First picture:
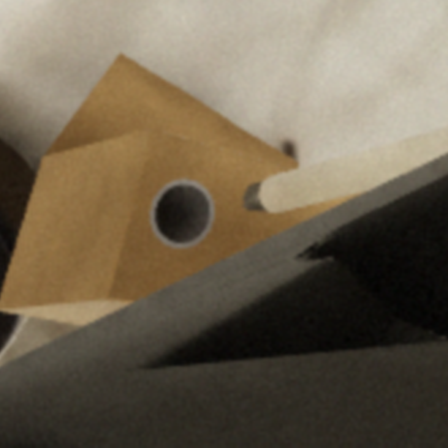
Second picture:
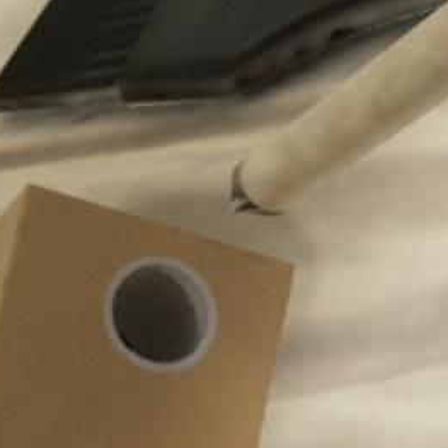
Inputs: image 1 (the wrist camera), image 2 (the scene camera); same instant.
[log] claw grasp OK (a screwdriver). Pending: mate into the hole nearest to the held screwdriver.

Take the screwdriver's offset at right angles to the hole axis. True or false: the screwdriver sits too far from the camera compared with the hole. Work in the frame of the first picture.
False

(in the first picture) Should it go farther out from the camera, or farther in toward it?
Farther out from the camera, 3.4 mm.

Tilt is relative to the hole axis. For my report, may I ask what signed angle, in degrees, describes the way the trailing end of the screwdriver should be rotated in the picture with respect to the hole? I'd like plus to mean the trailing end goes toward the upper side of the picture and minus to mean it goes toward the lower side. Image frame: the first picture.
-3°

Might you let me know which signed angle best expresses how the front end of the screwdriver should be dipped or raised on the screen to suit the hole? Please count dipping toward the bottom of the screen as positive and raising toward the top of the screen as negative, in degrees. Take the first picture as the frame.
-3°

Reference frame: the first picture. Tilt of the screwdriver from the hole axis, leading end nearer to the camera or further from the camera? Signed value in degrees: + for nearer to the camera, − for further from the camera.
0

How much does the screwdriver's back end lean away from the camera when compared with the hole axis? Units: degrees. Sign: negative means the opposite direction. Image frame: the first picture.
0
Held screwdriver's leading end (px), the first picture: (246, 201)
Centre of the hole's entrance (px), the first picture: (183, 213)
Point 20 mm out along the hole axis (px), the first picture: (258, 200)
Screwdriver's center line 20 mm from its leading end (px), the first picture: (334, 178)
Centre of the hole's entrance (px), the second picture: (160, 313)
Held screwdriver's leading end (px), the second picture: (237, 204)
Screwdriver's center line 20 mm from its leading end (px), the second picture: (341, 129)
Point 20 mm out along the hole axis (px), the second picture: (233, 256)
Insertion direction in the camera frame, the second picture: [-0.17, 0.28, 0.94]
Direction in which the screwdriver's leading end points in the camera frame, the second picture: [-0.21, 0.28, 0.94]
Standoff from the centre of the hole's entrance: 22.7 mm
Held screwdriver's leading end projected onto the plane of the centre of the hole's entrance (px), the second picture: (155, 274)
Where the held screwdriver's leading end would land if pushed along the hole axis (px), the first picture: (160, 216)

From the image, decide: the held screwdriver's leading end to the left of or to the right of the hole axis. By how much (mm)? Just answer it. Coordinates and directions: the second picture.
0.3 mm left

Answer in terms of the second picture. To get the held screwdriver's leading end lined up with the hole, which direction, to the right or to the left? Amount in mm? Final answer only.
0.3 mm right

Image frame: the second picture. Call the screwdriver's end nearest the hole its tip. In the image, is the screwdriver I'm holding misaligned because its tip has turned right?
No

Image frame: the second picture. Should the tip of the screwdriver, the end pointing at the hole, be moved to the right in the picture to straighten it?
Yes
